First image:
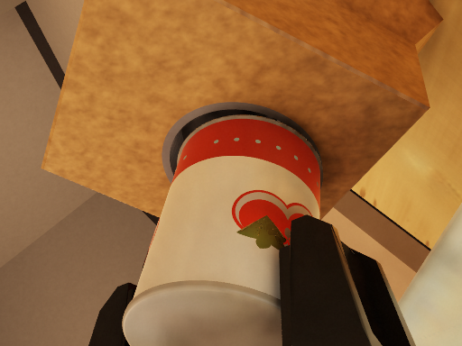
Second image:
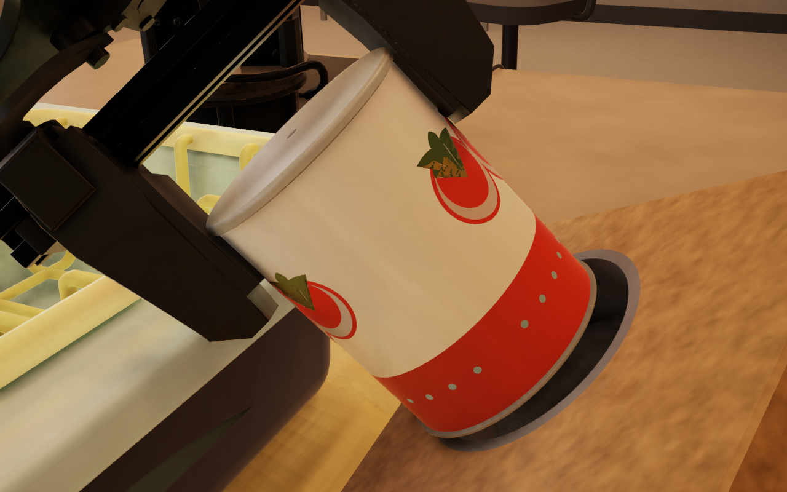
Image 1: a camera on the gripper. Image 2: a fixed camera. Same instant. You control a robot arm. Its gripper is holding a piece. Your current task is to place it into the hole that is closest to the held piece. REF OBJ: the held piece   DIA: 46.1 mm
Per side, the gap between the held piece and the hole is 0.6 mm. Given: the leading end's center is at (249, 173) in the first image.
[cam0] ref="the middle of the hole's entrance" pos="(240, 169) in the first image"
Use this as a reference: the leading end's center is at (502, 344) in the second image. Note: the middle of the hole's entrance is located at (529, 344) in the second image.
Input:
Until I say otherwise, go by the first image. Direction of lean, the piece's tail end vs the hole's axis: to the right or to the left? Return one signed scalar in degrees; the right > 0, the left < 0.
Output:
1
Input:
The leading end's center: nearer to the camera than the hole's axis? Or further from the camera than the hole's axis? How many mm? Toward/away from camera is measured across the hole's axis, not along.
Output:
nearer, 2.4 mm
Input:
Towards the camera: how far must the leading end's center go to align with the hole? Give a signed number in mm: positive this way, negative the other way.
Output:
-2.4
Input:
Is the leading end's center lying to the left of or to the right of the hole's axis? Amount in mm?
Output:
right, 2.9 mm
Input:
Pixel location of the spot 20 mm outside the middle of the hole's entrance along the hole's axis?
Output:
(231, 214)
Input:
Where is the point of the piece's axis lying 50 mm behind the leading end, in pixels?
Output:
(225, 312)
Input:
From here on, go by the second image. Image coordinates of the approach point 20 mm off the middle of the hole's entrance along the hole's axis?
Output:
(464, 278)
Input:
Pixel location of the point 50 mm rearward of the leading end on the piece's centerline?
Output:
(328, 170)
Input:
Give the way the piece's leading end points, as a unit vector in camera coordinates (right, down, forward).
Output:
[0.68, 0.67, 0.29]
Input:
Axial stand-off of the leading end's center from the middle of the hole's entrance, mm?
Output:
4.0 mm
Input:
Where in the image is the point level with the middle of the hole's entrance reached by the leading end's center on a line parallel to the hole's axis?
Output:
(515, 357)
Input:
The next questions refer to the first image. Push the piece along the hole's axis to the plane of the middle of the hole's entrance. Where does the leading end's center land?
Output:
(250, 165)
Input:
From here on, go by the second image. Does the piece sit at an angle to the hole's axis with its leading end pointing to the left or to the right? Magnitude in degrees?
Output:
right, 1°
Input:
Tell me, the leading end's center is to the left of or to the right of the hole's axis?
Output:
left
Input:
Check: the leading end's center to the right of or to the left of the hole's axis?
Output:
left
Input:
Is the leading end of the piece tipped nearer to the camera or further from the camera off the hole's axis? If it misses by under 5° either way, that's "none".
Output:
none
